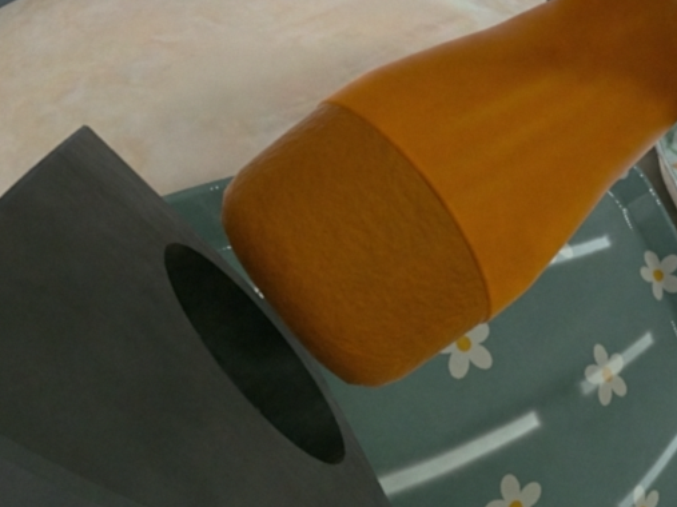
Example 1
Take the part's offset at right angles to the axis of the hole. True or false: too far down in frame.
False
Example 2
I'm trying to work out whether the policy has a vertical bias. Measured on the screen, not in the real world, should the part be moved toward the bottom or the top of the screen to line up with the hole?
Bottom
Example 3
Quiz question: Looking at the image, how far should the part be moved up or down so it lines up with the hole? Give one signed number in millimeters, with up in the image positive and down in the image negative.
-3.8 mm
